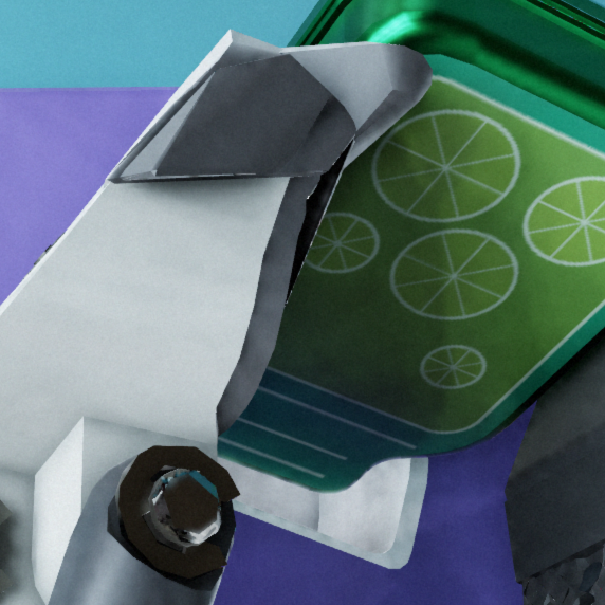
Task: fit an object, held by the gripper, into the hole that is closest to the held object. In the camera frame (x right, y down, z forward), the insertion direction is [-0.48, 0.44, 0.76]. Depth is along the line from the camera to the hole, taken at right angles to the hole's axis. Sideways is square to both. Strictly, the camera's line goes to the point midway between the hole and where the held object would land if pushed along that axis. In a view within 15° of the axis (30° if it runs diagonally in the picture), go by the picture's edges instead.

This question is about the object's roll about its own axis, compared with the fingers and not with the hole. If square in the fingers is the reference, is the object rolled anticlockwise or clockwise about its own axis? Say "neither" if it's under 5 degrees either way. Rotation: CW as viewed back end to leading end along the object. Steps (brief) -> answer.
Across its leading end, its midline runs from [163, 387] to [332, 450]
Square in the fingers, that would run from [163, 385] to [332, 451]
So it's rolled about 1° anticlockwise
Final answer: neither

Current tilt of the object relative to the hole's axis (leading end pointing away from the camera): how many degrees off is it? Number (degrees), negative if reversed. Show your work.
If it were straight, the object would be seen about 35° from end-on
It's seen about 46° from end-on
Its back end leans 46 - 35 = 11° further from the camera, so its leading end points nearer to the camera
Final answer: -11

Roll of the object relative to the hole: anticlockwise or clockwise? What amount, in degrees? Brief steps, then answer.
Across its leading end, its midline runs from [163, 387] to [332, 450]
Matched to the hole, that would run from [163, 384] to [331, 452]
So it's rolled about 2° anticlockwise
Final answer: 2 degrees anticlockwise

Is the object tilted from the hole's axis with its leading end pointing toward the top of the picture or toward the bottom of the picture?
down

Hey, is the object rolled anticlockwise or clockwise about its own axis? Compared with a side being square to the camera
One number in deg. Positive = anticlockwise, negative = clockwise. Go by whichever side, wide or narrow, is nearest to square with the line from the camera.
29

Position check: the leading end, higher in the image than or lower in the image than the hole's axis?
lower
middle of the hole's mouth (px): [242, 415]
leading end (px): [249, 419]
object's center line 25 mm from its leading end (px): [361, 292]

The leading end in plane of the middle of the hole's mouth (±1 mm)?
yes
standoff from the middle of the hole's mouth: 0.7 mm
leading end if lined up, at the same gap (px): [244, 412]
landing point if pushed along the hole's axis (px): [246, 421]
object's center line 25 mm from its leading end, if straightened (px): [357, 331]
